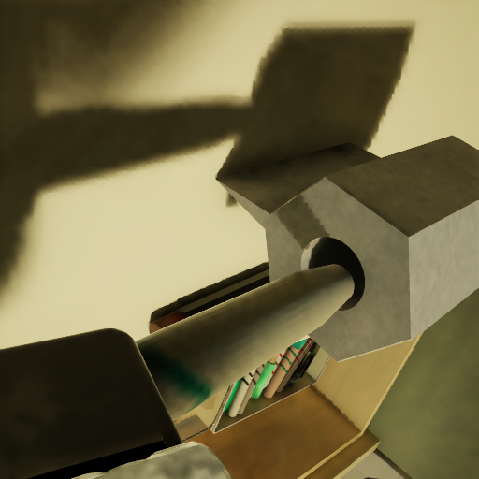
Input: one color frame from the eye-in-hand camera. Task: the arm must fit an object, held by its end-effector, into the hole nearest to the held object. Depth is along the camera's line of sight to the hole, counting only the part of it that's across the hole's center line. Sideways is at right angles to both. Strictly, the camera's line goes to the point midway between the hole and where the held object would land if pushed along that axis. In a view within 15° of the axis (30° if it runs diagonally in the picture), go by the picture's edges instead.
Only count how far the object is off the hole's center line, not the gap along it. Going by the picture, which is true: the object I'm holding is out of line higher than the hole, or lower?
lower
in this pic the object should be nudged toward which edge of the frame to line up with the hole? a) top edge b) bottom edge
a
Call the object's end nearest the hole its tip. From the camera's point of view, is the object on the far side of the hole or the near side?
The near side
